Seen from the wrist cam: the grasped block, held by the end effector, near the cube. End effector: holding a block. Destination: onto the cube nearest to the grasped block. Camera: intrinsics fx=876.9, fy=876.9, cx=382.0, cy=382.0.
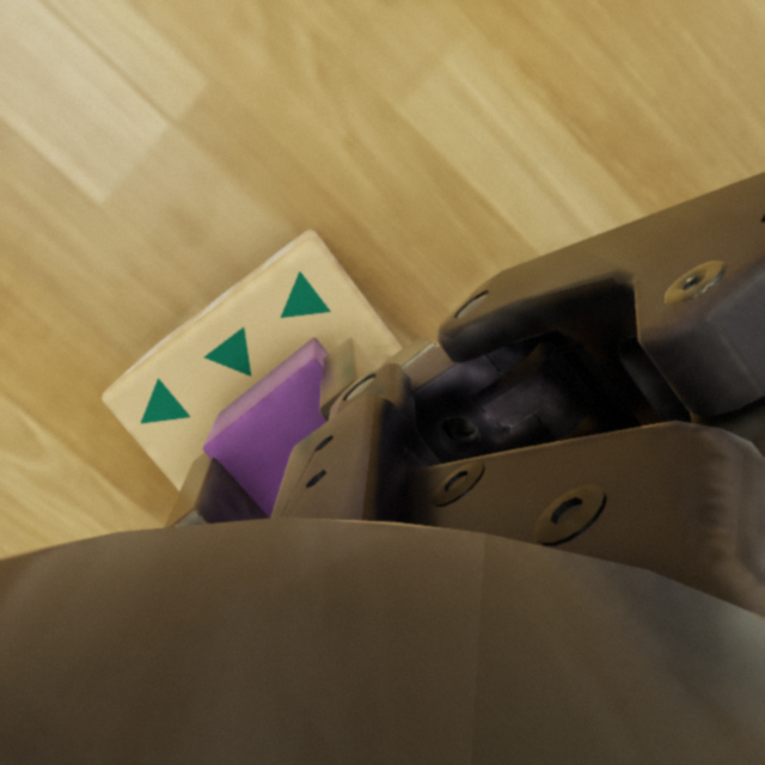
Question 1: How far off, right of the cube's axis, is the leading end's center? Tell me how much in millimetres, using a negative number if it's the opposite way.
3.9
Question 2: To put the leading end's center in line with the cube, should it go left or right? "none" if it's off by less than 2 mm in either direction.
Left
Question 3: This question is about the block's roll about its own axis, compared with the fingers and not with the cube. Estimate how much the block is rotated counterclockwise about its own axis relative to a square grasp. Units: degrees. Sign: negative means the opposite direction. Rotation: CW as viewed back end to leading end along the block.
0
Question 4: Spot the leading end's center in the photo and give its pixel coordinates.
(306, 423)
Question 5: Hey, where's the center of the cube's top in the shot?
(287, 421)
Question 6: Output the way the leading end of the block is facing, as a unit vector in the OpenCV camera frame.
[-0.07, -0.20, 0.98]
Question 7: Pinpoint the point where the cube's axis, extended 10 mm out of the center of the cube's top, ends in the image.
(286, 434)
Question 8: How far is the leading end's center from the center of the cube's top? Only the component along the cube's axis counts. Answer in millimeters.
Hard to tell when looking along the axis: roughly 0 to 3 mm. A look from the side would help.
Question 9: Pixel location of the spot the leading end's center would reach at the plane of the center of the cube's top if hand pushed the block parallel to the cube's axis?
(306, 422)
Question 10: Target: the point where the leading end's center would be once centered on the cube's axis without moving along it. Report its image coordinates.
(287, 423)
